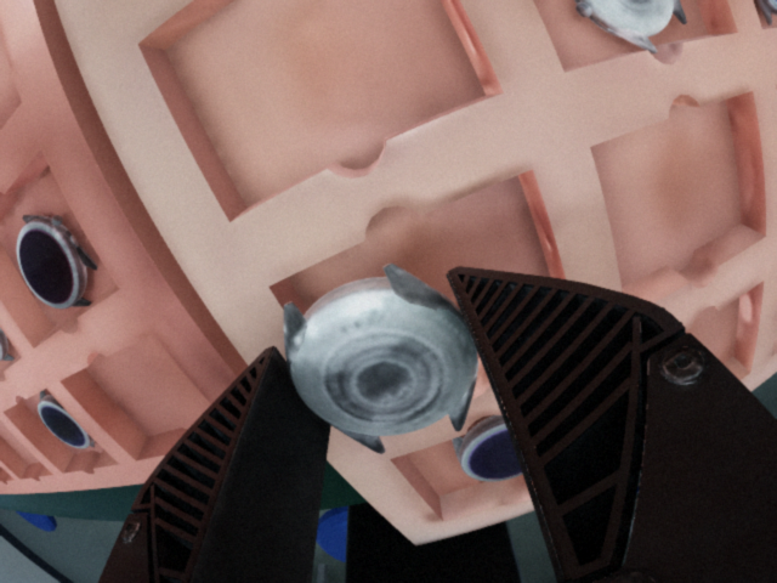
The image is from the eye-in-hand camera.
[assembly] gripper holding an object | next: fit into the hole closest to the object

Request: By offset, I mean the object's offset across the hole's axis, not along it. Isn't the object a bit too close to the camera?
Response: Yes
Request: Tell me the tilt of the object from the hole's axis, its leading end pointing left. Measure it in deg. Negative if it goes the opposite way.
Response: 0.2
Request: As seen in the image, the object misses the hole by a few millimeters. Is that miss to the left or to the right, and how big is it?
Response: To the left, 15.8 mm
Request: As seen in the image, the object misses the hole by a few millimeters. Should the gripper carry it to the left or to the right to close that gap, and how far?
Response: To the right, 15.8 mm
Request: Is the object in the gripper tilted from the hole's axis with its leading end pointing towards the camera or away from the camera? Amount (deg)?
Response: 2.2° towards
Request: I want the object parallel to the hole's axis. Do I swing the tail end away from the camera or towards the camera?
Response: towards
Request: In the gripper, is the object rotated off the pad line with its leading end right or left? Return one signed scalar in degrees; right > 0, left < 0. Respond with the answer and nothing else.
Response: 0.2
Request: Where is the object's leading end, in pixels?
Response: (383, 354)
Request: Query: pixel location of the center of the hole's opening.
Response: (438, 315)
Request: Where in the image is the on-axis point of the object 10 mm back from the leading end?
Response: (384, 382)
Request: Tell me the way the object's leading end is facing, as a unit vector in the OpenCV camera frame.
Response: [-0.04, -0.47, 0.88]
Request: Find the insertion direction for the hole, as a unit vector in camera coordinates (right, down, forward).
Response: [-0.03, -0.44, 0.90]
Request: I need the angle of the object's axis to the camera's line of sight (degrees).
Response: 37.6
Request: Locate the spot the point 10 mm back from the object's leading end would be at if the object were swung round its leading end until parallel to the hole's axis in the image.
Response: (384, 381)
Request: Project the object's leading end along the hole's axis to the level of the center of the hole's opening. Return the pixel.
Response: (381, 308)
